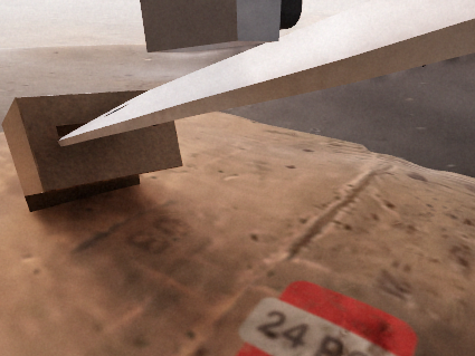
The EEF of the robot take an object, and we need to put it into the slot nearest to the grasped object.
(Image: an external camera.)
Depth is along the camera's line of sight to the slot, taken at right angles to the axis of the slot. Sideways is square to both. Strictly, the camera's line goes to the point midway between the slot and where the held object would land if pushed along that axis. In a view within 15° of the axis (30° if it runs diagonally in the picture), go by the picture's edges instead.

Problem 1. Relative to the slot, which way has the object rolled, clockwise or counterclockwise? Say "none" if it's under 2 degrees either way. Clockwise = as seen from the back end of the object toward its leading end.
counterclockwise
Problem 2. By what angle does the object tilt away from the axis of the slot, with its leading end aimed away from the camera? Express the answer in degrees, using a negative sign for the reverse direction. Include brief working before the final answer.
Leading end at (102, 118)
50 mm back along its center line: (181, 91)
If it were straight, that would be at (184, 67)
The difference has a component of 12.9 px closer to the camera
At about 4.2 px/mm, that's 12.9 / 4.2 = 3.1 mm
Its back end leans asin(3.1 / 50) = 4° that way, so its leading end points farther from the camera
Answer: 4
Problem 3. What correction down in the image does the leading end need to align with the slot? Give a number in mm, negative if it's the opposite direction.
2.9
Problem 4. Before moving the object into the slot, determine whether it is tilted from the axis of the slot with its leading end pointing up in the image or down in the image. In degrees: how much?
up, 4 degrees
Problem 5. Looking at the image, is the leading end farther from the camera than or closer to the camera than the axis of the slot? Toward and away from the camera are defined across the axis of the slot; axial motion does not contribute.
closer
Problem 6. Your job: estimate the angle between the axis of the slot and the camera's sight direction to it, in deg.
23 degrees
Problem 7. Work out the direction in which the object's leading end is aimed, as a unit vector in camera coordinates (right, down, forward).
[-0.55, -0.23, 0.81]
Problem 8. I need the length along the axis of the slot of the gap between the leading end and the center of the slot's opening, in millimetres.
3.2 mm
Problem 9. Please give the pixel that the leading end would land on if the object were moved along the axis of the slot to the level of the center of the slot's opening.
(99, 120)
